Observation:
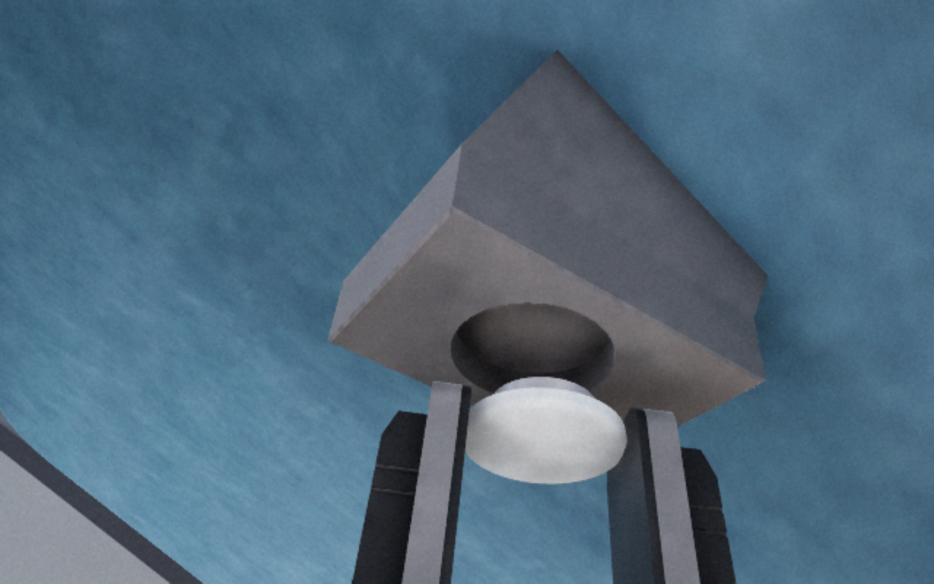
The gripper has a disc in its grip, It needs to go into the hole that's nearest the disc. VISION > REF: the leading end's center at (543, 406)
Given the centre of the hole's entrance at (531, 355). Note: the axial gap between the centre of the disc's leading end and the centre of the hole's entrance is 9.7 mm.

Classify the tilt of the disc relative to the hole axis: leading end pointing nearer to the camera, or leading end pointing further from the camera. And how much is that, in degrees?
Nearer, 1°
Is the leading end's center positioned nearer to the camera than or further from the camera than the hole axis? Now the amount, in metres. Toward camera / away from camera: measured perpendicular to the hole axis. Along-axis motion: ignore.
Further, 0.0020 m
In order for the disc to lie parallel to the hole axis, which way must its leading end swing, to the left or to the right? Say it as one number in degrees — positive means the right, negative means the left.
0
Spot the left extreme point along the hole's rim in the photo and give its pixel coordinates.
(450, 351)
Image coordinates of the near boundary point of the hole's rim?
(533, 303)
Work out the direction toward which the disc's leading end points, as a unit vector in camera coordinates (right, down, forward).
[0.09, -0.77, 0.63]
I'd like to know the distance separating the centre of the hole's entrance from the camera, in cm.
14.4 cm
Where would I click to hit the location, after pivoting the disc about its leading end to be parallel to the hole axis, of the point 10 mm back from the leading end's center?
(542, 455)
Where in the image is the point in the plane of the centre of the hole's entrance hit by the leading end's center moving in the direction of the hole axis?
(545, 362)
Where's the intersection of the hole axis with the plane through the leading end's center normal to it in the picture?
(529, 399)
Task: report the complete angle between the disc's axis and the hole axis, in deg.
1°
